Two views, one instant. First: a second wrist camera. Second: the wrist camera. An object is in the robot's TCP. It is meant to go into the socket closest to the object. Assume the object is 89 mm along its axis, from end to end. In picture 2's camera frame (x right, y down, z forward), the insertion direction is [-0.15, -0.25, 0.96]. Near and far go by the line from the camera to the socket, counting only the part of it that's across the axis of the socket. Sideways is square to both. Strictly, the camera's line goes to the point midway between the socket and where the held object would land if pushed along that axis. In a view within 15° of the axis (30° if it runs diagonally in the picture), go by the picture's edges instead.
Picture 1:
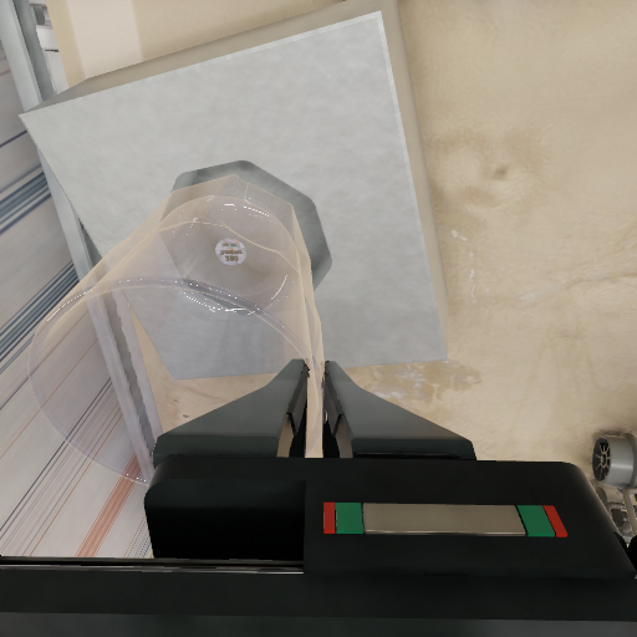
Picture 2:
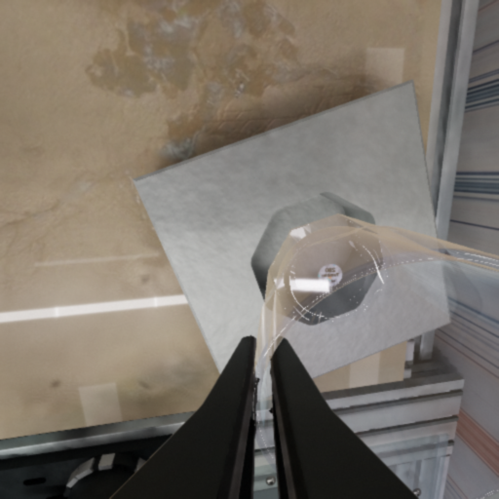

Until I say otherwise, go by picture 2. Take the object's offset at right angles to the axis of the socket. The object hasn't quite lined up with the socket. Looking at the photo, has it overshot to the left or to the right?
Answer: It has overshot to the right.

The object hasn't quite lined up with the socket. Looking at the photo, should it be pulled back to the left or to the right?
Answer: It should be pulled back to the left.

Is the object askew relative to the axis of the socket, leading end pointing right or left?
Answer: Right

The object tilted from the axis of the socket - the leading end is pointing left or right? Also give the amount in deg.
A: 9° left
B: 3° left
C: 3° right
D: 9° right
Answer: D

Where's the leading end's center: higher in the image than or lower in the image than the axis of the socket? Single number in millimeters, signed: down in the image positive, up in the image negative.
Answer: +3.5

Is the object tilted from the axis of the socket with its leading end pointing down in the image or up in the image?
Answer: Up
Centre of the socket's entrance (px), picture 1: [243, 246]
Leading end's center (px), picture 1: [232, 248]
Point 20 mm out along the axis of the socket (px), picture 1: [228, 271]
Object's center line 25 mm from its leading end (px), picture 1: [221, 280]
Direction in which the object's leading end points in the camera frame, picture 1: [0.04, -0.59, 0.80]
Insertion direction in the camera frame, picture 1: [0.20, -0.61, 0.76]
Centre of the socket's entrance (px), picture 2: [319, 262]
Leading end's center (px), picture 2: [328, 273]
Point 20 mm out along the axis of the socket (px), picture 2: [334, 274]
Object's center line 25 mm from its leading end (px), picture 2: [342, 293]
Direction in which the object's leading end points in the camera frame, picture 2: [0.01, -0.30, 0.95]
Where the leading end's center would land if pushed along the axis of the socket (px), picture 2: [322, 268]
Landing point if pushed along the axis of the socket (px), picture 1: [238, 238]
